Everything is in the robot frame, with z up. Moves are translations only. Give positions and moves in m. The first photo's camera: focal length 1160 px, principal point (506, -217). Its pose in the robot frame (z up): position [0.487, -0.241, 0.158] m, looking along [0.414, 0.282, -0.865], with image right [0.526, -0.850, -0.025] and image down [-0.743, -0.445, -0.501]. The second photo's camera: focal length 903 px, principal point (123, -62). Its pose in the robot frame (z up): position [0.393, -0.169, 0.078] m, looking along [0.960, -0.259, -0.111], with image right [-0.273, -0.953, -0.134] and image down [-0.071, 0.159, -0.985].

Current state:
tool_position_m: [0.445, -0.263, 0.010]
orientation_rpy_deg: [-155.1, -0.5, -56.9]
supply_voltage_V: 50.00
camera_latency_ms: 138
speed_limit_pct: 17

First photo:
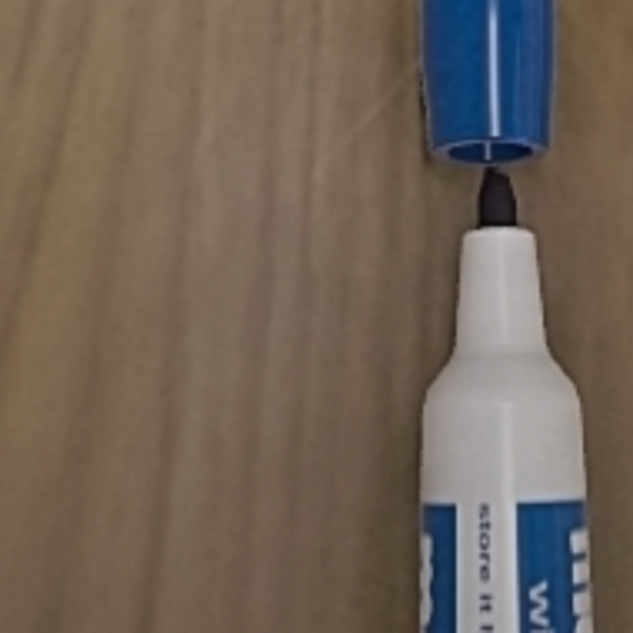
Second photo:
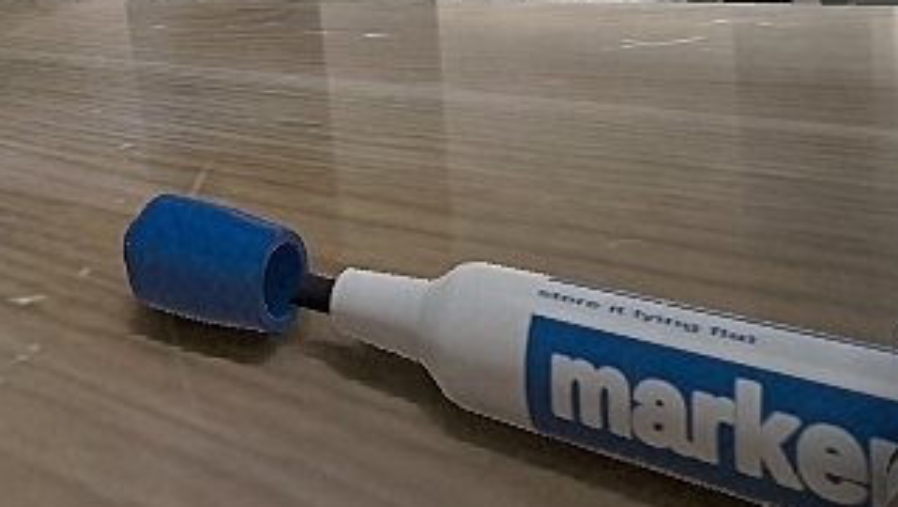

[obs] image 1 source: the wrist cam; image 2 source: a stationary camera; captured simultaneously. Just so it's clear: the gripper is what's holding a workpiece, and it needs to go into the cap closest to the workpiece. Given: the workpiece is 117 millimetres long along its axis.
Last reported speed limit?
17%
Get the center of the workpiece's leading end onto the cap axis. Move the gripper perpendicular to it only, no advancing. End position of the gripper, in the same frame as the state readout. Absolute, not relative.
[0.445, -0.263, 0.012]
